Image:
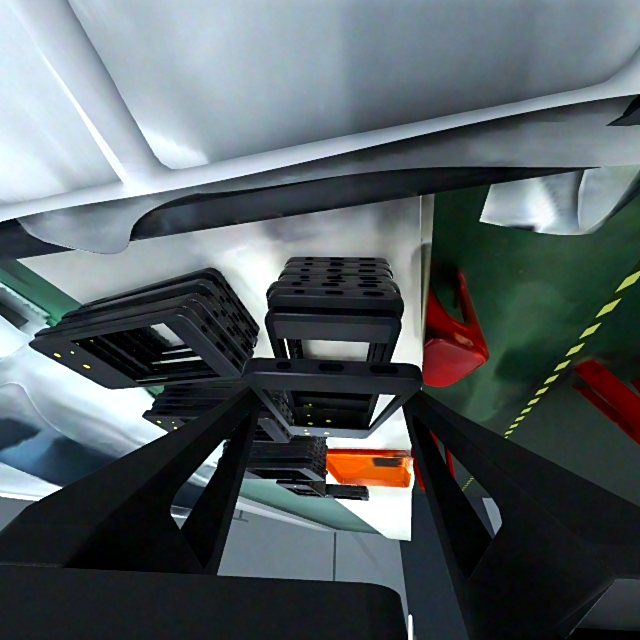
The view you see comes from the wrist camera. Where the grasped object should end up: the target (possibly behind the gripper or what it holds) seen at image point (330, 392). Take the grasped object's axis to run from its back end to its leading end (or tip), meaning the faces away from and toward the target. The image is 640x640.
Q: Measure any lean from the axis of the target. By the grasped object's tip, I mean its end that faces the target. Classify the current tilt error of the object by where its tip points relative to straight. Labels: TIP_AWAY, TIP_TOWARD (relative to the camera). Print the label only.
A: TIP_TOWARD
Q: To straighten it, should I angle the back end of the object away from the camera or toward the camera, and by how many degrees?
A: Toward the camera, 10.3 degrees
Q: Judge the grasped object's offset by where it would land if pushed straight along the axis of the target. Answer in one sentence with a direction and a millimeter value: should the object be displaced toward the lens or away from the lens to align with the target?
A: It should be displaced 5 mm away from the lens.
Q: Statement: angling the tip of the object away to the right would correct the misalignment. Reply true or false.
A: true
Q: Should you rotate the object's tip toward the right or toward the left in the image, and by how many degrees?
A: Toward the right, 1.8°
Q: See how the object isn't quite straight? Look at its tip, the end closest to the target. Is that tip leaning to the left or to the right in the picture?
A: Left
